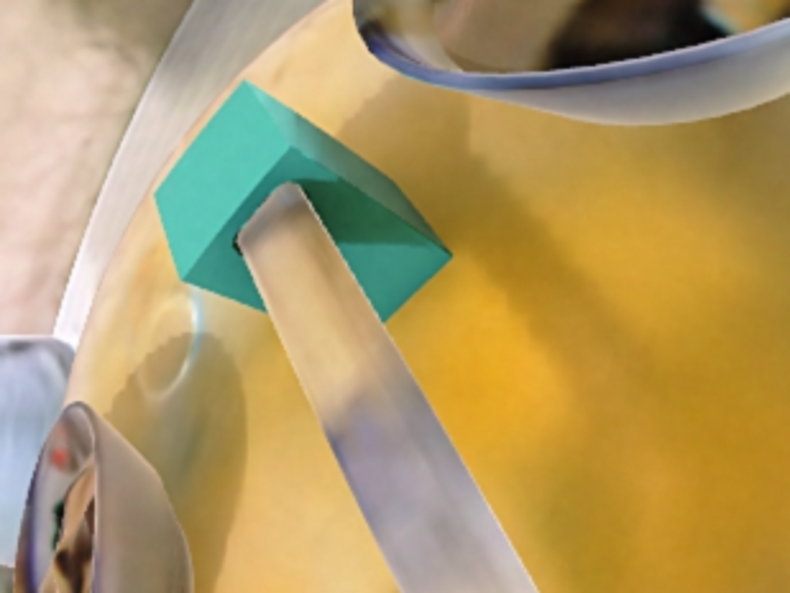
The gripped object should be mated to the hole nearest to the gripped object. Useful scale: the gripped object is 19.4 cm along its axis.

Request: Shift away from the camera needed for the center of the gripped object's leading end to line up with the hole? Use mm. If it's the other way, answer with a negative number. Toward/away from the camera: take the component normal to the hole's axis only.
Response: 2.6
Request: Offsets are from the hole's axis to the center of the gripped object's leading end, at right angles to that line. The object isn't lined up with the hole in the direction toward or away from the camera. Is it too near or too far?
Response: Too near
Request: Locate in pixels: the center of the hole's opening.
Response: [269, 220]
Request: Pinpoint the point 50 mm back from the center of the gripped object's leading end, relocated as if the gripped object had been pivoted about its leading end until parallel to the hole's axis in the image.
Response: [355, 377]
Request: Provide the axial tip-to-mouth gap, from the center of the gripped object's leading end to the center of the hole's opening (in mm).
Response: 1.9 mm
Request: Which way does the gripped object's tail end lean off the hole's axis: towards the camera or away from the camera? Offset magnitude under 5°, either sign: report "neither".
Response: neither
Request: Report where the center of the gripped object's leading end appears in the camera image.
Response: [269, 215]
